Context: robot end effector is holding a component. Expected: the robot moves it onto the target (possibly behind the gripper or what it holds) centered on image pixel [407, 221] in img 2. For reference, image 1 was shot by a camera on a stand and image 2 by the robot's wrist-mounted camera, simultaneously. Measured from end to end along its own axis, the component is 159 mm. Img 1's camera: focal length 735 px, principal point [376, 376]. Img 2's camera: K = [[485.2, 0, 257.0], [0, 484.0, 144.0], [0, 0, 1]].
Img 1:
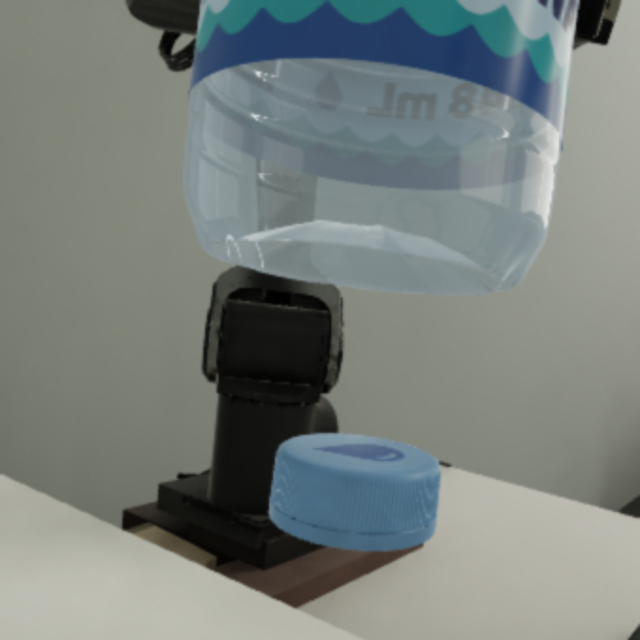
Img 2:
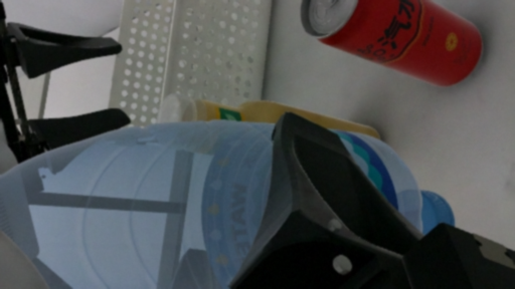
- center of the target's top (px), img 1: [360, 451]
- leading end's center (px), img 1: [359, 272]
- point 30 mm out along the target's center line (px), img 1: [378, 290]
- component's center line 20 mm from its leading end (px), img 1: [372, 160]
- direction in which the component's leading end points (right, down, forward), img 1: [-0.12, 0.99, 0.01]
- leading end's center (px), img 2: [364, 209]
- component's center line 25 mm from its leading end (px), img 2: [324, 212]
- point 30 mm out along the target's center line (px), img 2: [364, 217]
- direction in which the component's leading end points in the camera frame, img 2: [0.77, 0.04, 0.64]
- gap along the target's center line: 33 mm
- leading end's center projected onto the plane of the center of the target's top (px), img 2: [412, 214]
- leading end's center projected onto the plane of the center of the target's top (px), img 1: [339, 451]

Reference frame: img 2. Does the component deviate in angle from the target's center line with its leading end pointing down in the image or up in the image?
up

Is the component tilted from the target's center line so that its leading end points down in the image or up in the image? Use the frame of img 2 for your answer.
up

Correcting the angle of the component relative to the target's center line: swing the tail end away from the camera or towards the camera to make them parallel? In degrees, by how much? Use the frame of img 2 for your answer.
3.8° away

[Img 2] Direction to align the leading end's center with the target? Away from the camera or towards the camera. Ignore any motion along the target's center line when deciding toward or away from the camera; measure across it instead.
away

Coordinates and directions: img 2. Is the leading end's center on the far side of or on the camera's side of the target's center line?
camera's side

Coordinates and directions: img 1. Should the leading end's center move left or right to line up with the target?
right

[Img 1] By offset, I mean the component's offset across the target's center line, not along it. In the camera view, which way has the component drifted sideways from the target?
To the left

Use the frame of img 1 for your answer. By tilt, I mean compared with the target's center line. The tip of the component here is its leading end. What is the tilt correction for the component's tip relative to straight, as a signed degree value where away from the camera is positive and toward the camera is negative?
+7.7°

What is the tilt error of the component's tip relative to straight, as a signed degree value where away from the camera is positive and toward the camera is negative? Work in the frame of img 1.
-7.7°
